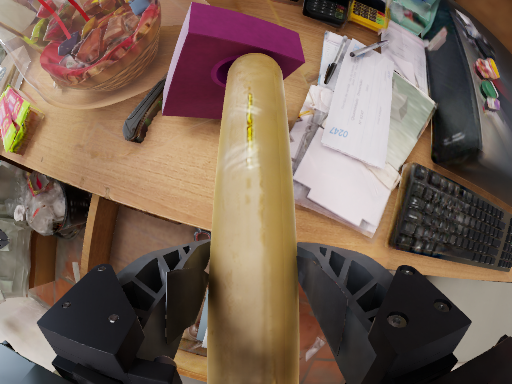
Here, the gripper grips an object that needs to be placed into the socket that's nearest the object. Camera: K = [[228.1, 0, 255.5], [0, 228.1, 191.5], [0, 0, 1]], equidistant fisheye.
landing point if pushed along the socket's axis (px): [254, 64]
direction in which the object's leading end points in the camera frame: [0.00, -0.92, 0.40]
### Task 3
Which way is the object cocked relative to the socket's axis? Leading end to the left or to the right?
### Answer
right
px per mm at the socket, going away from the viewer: 0.6
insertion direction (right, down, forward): [-0.08, -0.99, 0.08]
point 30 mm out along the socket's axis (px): [244, 103]
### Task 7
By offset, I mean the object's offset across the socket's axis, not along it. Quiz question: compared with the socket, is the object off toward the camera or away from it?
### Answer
Toward it
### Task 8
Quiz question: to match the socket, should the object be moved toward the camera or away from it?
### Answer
Away from it
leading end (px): [255, 73]
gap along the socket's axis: 9.0 mm
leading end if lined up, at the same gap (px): [242, 82]
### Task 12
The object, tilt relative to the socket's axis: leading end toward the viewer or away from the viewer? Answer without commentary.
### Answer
away
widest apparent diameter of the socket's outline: 52 px
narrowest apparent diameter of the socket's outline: 28 px
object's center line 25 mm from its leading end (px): [254, 93]
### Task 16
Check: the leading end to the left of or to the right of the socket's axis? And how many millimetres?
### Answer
right, 10.6 mm
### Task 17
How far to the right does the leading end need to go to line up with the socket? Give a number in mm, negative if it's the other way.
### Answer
-10.6
